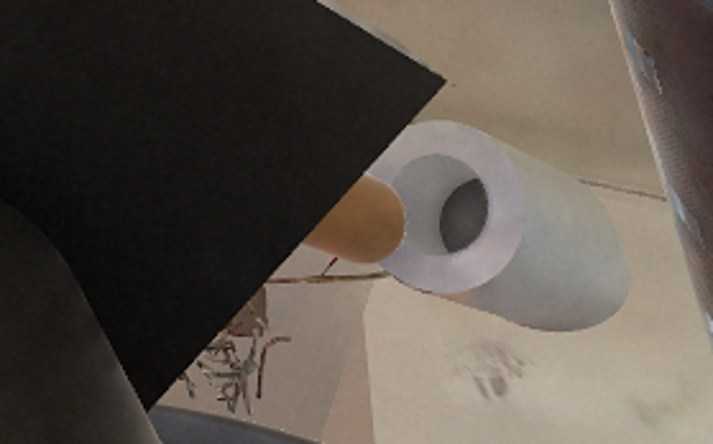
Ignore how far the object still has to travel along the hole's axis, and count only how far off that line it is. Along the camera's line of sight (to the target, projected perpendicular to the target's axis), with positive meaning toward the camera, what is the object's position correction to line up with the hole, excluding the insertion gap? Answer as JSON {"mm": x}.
{"mm": 5.4}
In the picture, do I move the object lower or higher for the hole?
Move it higher in the picture.
